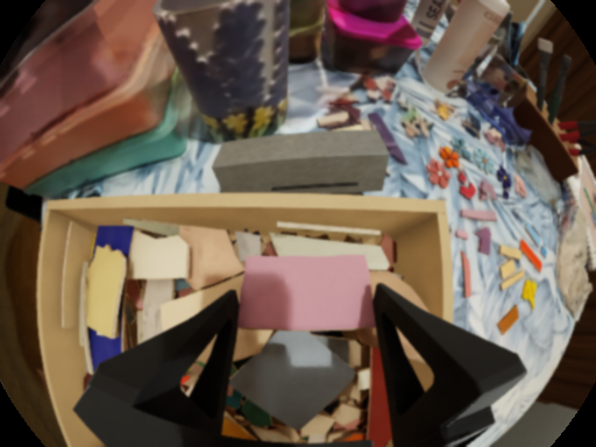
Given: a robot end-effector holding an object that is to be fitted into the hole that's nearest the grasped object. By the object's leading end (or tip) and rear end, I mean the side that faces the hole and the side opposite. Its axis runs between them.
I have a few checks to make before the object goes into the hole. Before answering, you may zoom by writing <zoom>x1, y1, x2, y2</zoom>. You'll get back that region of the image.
<zoom>190, 100, 450, 360</zoom>
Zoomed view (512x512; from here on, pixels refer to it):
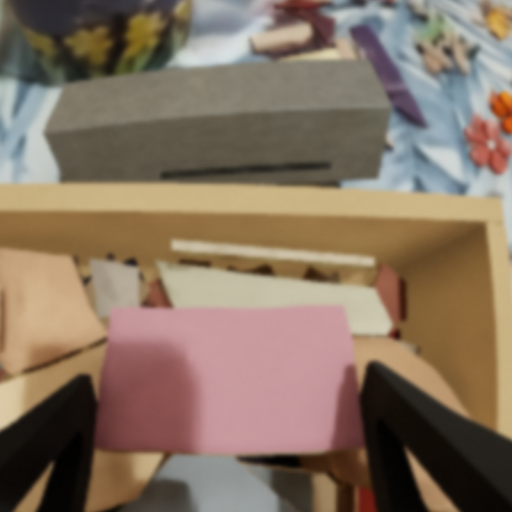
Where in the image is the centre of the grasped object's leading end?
(227, 309)
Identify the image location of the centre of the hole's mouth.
(245, 169)
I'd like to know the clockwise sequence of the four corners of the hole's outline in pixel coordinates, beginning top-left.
(158, 172), (332, 161), (331, 169), (160, 179)
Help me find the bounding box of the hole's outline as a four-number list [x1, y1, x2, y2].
[158, 161, 332, 179]
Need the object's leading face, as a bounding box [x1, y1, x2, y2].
[111, 302, 343, 312]
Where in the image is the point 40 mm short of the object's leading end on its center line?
(228, 445)
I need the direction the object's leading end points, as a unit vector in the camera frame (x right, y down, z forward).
[0.01, -0.79, 0.61]
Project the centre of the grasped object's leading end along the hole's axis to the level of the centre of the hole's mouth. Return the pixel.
(225, 152)
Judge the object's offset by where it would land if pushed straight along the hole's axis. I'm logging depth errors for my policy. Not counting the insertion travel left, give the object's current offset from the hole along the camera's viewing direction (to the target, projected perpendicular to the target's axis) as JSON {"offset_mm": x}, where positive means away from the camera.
{"offset_mm": -9.5}
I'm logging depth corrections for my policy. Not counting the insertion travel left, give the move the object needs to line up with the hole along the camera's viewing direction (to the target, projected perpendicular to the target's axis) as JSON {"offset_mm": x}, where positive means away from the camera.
{"offset_mm": 9.5}
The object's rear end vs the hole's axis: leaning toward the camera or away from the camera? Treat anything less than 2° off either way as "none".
none
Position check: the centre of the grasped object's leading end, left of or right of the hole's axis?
Left
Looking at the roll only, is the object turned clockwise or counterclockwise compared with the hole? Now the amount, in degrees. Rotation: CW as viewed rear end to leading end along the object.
Clockwise, 4°
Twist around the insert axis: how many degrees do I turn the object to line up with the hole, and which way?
4°, counterclockwise
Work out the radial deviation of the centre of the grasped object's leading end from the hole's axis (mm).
12.1 mm
